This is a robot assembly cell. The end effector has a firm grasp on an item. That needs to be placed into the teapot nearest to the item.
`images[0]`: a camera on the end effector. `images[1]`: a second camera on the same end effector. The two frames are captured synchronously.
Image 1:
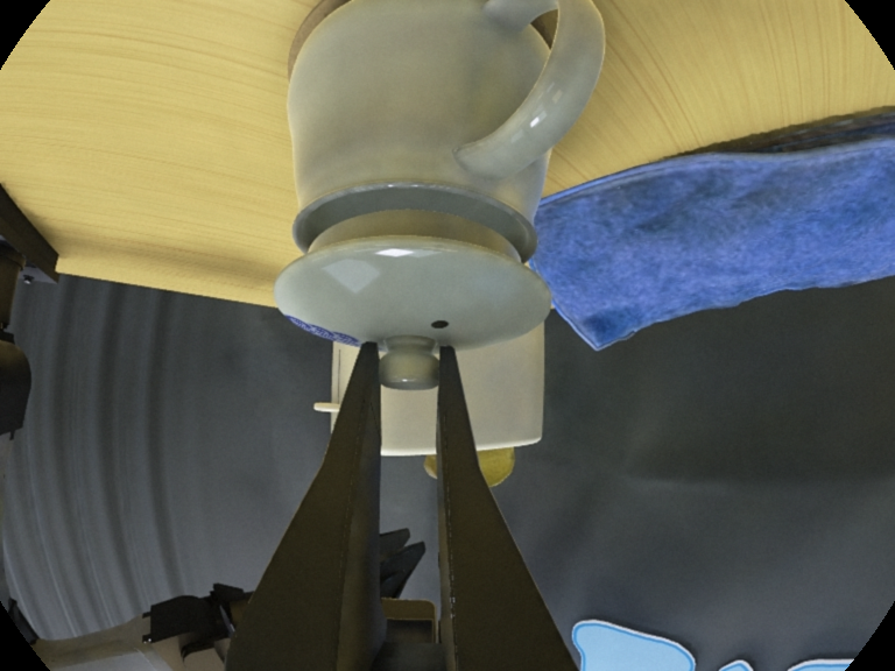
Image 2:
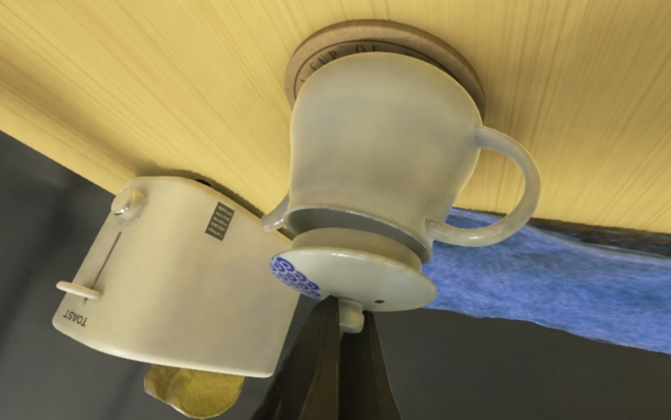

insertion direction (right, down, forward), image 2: [0.27, -0.89, 0.36]
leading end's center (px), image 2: [355, 256]
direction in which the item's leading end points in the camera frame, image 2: [0.18, -0.86, 0.48]
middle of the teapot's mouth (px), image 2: [354, 241]

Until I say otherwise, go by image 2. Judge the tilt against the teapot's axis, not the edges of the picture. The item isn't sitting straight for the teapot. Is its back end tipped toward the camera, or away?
Toward
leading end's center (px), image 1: [413, 271]
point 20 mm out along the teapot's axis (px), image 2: [341, 289]
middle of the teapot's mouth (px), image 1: [414, 250]
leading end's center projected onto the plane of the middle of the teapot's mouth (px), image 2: [359, 241]

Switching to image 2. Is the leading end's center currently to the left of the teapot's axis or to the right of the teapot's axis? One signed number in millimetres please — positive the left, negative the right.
-1.9

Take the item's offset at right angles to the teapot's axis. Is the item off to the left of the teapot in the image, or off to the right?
It's off to the right.
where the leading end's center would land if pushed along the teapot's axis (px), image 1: [415, 245]
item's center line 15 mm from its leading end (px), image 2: [349, 293]
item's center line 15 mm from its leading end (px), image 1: [411, 329]
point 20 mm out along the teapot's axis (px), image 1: [410, 327]

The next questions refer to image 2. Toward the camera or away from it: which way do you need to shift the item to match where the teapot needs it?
Away

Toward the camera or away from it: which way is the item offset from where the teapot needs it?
Toward
